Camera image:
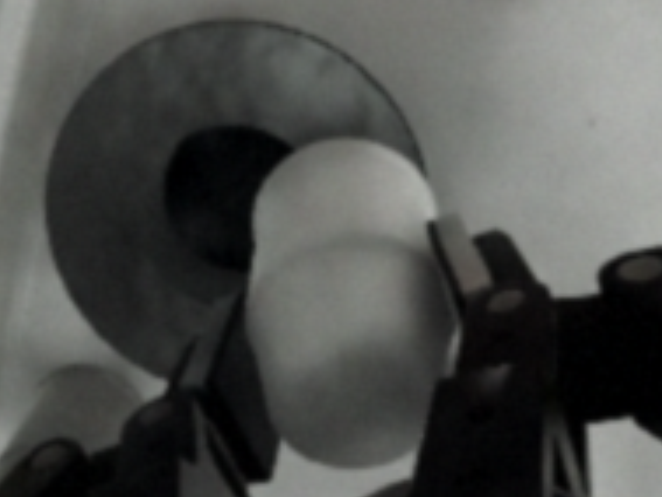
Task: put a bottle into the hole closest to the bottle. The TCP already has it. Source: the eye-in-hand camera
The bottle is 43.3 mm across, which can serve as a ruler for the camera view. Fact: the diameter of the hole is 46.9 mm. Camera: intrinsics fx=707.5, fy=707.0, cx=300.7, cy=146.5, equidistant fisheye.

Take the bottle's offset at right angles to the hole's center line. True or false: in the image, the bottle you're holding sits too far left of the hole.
False

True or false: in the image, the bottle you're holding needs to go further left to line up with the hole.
True

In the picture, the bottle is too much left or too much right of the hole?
Too much right

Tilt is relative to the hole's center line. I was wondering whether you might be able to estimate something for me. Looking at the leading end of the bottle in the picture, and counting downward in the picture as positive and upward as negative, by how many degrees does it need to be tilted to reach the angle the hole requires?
+11°
